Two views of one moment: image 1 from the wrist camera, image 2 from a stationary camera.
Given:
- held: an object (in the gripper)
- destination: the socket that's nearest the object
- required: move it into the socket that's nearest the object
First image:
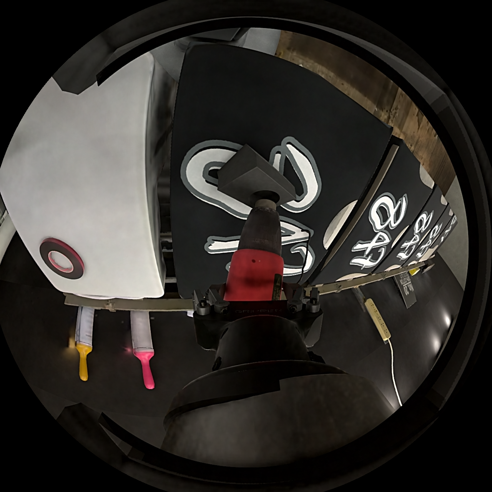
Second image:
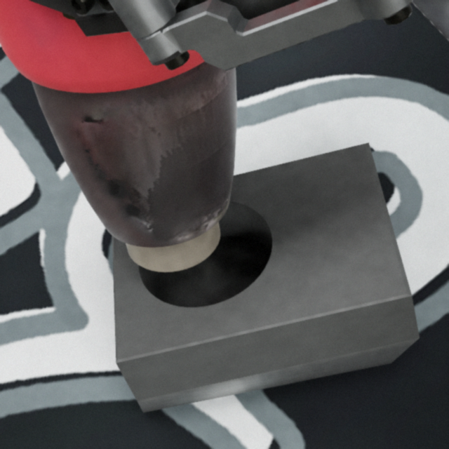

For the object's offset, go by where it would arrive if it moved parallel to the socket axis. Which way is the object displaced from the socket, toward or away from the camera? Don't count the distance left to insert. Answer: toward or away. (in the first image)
away
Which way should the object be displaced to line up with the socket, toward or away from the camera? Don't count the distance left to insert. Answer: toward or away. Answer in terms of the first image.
toward
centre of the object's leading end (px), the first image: (265, 204)
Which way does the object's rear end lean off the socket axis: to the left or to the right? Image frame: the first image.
left
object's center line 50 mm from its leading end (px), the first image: (261, 234)
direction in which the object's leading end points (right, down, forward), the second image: [0.14, 0.76, 0.63]
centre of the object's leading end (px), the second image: (174, 241)
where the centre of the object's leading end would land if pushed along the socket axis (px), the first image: (265, 202)
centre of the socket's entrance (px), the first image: (264, 198)
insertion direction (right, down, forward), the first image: [-0.01, -0.96, 0.28]
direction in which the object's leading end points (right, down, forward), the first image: [0.16, -0.95, 0.27]
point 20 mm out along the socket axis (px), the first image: (265, 210)
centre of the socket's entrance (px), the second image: (204, 251)
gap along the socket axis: 3.7 mm
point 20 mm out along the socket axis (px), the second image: (189, 212)
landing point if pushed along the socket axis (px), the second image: (177, 248)
